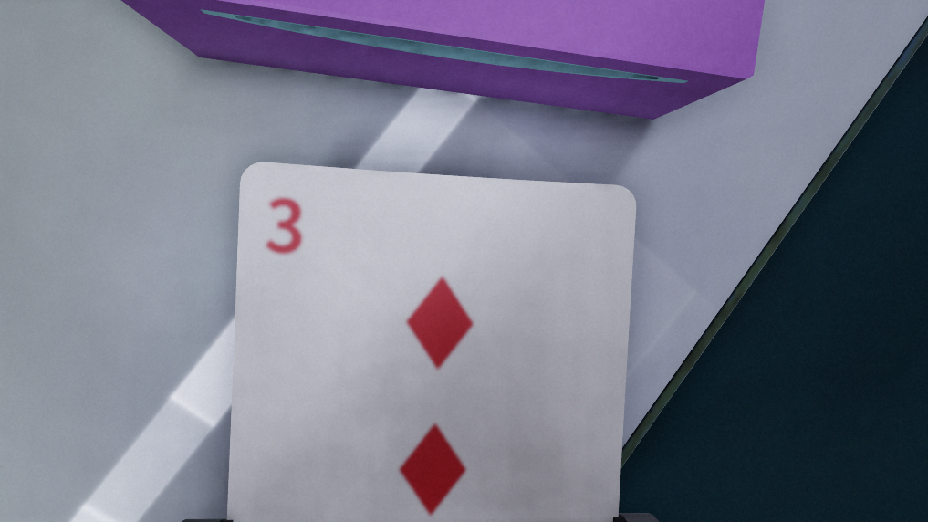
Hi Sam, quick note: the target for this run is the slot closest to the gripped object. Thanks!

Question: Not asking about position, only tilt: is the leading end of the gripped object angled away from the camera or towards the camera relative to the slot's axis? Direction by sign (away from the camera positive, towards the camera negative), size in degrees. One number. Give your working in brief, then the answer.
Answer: Leading end at [447, 174]
50 mm back along its center line: [430, 513]
If it were straight, that would be at [412, 501]
The difference has a component of 11.7 px towards the camera
At about 4.01 px/mm, that's 11.7 / 4.01 = 2.9 mm
Its rear end leans asin(2.9 / 50) = 3° that way, so its leading end points away from the camera
So: 3
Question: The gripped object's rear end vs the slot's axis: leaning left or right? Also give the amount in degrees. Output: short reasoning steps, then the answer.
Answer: Leading end at [447, 174]
50 mm back along its center line: [430, 513]
If it were straight, that would be at [412, 501]
The difference has a component of 18.2 px right
At about 6.65 px/mm, that's 18.2 / 6.65 = 2.7 mm
Its rear end leans asin(2.7 / 50) = 3° that way, so its leading end points left
So: 3° right
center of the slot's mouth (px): [456, 53]
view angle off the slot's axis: 71°
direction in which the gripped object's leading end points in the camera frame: [0.05, -1.00, -0.02]
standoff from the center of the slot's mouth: 17.1 mm
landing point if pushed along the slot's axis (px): [459, 54]
